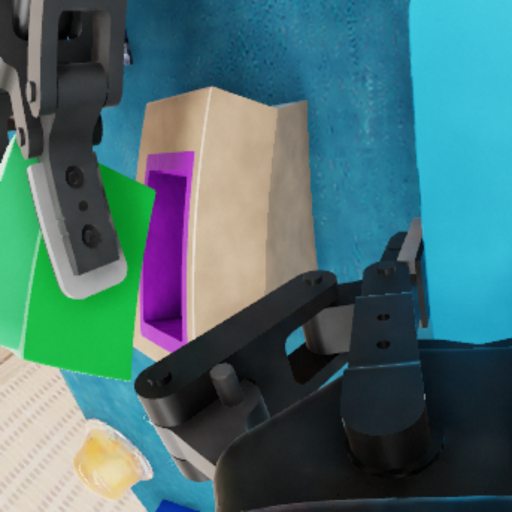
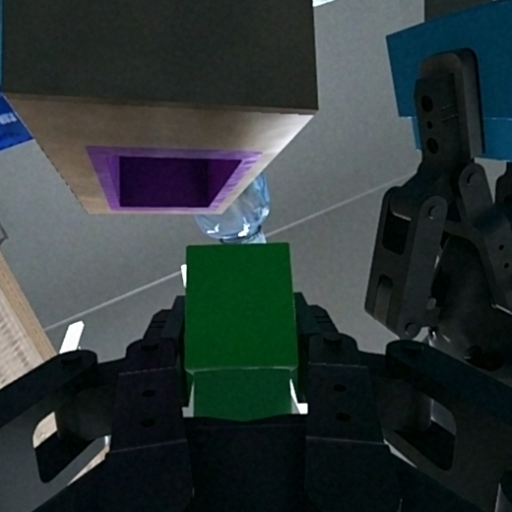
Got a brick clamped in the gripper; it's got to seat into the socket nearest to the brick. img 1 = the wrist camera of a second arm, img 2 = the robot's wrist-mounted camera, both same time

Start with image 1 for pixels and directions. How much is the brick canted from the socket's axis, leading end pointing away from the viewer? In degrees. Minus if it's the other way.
-1.2
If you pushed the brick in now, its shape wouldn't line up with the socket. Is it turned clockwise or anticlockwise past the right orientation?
It's turned anticlockwise past it.
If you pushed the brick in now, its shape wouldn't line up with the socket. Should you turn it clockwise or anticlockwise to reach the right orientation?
Turn it clockwise.
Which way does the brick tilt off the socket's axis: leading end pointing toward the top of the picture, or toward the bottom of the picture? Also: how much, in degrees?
down, 14.6°
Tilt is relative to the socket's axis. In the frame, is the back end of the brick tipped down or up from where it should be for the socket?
up
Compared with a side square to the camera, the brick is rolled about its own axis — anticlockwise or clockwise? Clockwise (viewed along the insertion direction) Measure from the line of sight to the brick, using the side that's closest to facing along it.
anticlockwise
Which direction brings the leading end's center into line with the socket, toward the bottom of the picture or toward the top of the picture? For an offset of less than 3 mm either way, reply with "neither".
up
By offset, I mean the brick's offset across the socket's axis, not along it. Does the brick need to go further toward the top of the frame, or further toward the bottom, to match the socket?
Further toward the top
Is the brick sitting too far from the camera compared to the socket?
No
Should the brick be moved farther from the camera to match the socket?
Yes
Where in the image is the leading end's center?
[122, 283]
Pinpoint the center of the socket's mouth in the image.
[161, 251]
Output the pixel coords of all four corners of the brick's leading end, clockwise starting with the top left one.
[122, 204], [156, 189], [131, 382], [98, 370]
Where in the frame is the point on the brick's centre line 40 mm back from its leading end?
[15, 245]
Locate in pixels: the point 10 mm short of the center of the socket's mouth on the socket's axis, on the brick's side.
[140, 250]
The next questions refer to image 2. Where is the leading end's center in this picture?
[238, 273]
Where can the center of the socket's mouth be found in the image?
[169, 188]
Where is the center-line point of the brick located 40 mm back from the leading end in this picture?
[241, 389]
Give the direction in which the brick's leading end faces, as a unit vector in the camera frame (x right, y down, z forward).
[-0.03, -0.94, 0.33]
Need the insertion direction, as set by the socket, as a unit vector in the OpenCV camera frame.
[-0.03, -1.00, 0.08]
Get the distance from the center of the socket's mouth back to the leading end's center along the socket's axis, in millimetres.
29.0 mm
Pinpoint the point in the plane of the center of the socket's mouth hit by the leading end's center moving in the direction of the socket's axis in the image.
[235, 194]
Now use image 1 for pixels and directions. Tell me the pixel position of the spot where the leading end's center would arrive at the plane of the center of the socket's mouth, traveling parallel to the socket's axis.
[190, 283]
